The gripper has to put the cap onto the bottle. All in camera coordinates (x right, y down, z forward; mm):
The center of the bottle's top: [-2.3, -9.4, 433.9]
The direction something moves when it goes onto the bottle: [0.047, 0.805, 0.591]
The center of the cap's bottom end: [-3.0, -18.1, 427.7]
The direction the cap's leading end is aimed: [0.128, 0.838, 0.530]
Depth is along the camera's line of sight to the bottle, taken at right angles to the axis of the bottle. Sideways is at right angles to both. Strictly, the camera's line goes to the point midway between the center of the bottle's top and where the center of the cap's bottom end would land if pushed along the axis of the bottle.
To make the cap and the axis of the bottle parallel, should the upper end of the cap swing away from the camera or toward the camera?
toward

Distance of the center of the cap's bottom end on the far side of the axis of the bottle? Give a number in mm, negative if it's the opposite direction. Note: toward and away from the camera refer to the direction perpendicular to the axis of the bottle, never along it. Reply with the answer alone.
0.2

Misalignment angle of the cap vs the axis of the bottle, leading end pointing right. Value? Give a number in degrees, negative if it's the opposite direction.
5

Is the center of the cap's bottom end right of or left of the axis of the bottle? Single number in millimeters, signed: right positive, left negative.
-0.3
